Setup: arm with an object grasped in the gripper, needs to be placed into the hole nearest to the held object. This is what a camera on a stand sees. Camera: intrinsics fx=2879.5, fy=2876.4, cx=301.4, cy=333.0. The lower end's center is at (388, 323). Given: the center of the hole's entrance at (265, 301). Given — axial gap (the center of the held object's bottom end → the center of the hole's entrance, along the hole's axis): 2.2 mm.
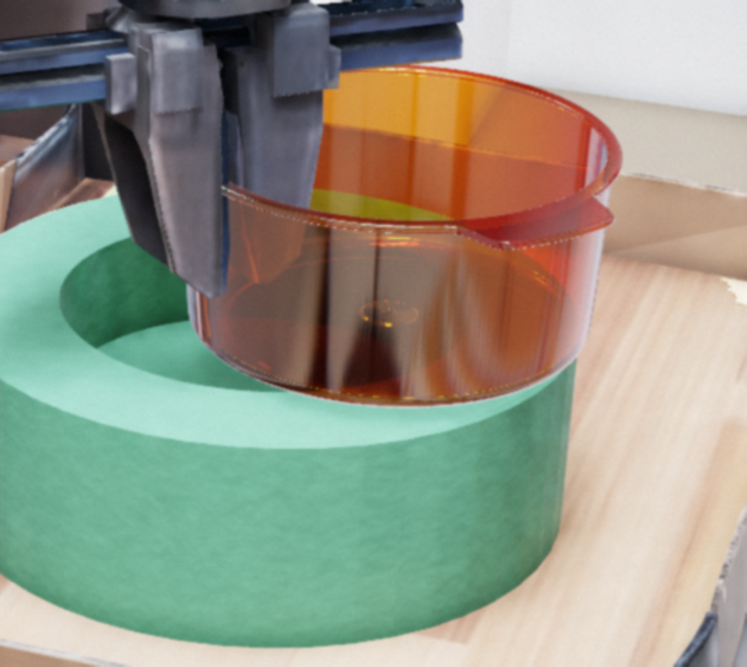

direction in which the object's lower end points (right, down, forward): [-0.04, 0.90, 0.42]
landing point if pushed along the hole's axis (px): (387, 333)

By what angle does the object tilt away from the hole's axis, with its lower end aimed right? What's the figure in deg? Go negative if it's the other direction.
1

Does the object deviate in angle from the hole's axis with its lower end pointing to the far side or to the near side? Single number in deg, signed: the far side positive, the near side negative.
0
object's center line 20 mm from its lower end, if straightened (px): (394, 229)
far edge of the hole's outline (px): (273, 221)

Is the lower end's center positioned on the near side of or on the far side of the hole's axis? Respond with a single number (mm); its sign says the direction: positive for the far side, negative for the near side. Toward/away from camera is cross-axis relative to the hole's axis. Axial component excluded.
-12.2

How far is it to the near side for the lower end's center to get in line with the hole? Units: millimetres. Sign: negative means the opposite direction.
-12.2
